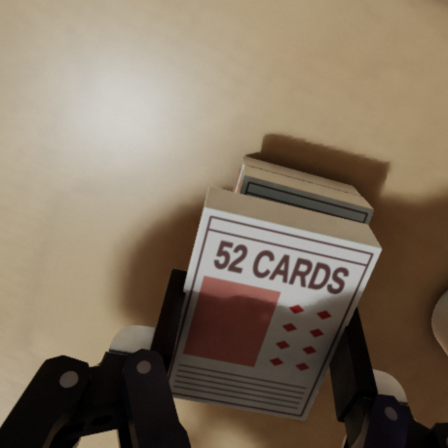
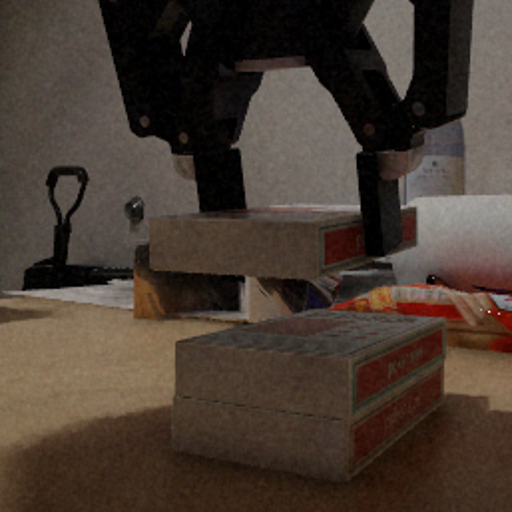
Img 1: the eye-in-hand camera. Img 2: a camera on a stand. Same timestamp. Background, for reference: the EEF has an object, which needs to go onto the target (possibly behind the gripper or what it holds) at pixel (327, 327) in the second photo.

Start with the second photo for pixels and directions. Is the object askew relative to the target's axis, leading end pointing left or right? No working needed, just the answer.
right
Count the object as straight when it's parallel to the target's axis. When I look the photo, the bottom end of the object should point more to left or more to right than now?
left
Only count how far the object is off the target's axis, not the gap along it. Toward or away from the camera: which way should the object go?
Toward the camera
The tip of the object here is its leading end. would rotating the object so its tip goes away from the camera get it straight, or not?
no
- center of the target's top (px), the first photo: (282,274)
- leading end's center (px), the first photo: (259,296)
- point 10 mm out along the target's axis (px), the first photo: (284,286)
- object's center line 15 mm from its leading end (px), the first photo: (260,322)
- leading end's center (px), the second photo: (300,257)
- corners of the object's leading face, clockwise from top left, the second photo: (149,270), (290,241), (418,246), (316,281)
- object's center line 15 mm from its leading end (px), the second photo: (300,218)
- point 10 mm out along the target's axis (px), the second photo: (328,301)
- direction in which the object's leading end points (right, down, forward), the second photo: [0.01, 1.00, 0.07]
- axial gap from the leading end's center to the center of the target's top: 26.3 mm
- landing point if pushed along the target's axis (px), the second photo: (299,324)
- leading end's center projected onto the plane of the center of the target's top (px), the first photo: (257,265)
